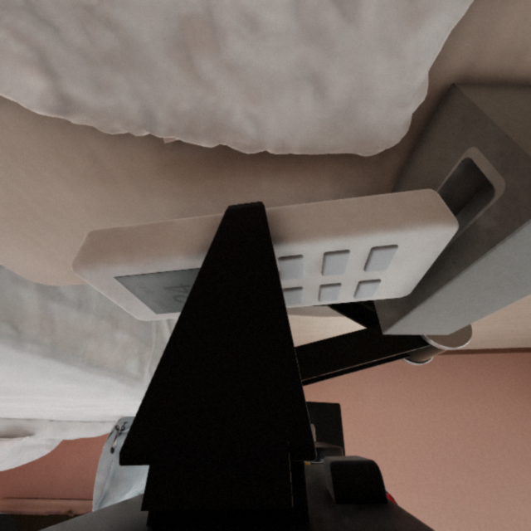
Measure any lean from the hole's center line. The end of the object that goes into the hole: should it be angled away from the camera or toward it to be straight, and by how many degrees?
Away from the camera, 5°
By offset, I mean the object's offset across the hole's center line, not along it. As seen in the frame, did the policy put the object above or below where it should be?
Below
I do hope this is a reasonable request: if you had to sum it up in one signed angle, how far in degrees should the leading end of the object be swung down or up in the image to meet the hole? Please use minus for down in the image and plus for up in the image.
-7°
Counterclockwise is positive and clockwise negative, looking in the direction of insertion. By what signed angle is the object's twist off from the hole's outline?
+2°
